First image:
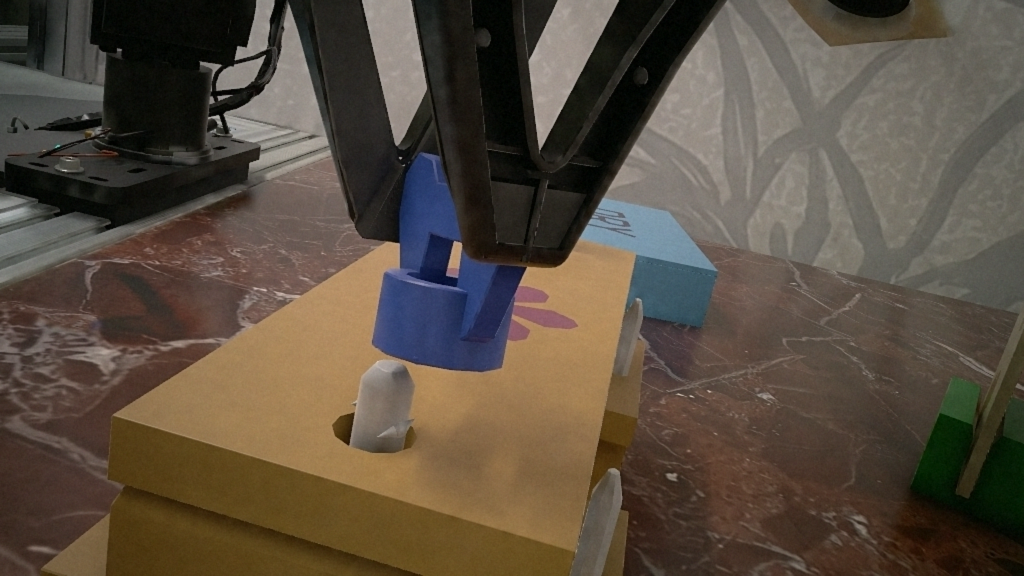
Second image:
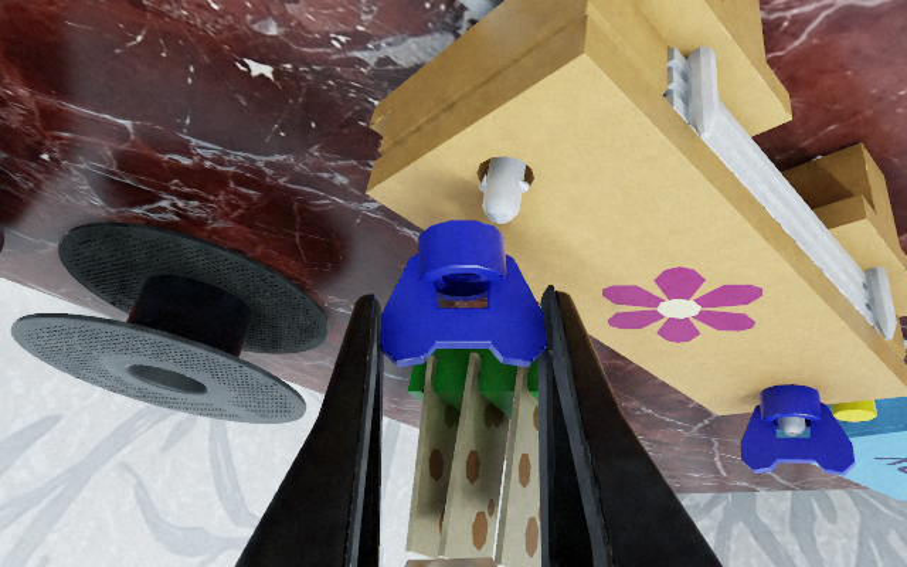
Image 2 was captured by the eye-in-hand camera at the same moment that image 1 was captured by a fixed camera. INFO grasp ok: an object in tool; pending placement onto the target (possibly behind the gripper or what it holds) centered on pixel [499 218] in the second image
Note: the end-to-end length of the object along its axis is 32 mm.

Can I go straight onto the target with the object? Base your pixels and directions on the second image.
No. Swing the object's rear end 10° to the left and 4° nearer to the camera, pivoting on its leading end. Move the object 8.4 mm to the right and 3.8 mm nearer to the camera. Then slide it straight on.
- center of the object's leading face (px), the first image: (437, 355)
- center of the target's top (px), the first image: (391, 365)
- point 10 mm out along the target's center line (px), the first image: (401, 310)
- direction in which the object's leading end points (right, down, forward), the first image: [-0.19, 0.98, 0.10]
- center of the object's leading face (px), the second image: (461, 239)
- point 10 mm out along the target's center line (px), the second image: (493, 252)
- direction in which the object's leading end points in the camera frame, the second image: [-0.01, -0.92, 0.40]
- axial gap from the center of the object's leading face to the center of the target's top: 5.6 mm
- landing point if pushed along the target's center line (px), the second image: (464, 221)
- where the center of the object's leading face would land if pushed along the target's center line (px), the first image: (431, 386)
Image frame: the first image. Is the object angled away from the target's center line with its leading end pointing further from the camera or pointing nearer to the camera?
nearer
